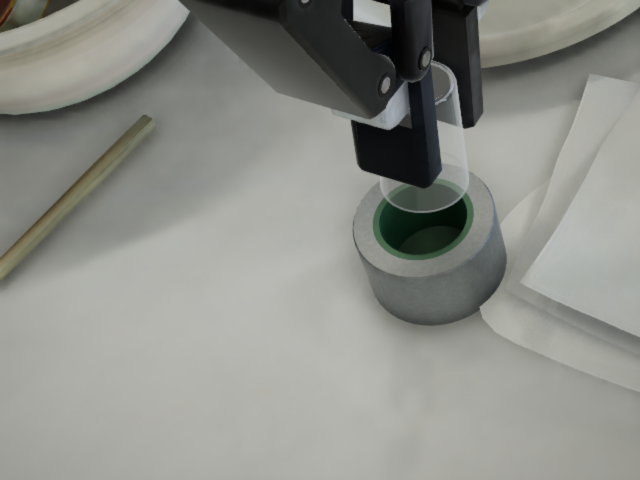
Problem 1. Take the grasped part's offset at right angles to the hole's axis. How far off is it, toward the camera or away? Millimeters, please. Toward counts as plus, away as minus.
+5.4 mm
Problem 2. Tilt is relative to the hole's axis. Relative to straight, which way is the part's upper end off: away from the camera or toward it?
Its upper end is off away from the camera.
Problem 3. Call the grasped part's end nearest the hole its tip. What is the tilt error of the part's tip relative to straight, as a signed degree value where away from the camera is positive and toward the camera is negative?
-6.6°
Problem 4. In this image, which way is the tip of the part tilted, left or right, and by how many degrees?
Left, 8.4 degrees
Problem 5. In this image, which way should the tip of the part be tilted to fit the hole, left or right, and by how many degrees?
Right, 8.4 degrees
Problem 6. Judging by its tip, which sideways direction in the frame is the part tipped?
Left
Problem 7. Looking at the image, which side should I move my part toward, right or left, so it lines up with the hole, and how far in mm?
Left, 3.4 mm
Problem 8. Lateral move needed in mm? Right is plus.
-3.4 mm
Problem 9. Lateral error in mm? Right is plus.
3.4 mm
